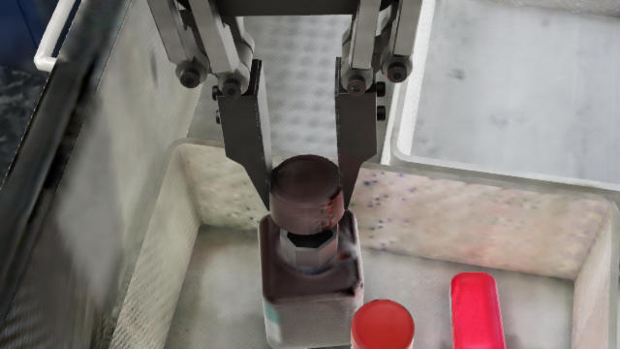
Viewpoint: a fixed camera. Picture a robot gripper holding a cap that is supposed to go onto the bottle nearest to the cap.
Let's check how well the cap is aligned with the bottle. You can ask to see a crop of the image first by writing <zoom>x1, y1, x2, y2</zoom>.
<zoom>230, 130, 370, 270</zoom>
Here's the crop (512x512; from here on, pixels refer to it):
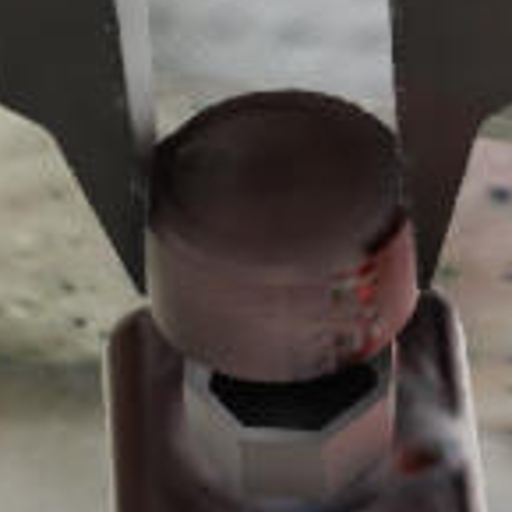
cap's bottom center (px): [283, 286]
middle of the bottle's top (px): [289, 351]
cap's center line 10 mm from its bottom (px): [278, 214]
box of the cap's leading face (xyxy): [148, 192, 420, 386]
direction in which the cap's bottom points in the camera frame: [0.05, 0.73, 0.68]
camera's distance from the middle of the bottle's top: 36.5 cm
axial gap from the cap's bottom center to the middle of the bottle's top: 9.0 mm
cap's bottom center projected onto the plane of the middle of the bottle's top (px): [287, 332]
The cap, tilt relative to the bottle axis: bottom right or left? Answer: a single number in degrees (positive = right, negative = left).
0
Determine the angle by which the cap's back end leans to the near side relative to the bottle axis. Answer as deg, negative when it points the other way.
-14
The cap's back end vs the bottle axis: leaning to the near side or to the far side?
far side
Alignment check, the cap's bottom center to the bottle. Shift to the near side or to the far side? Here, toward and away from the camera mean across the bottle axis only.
near side
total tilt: 14°
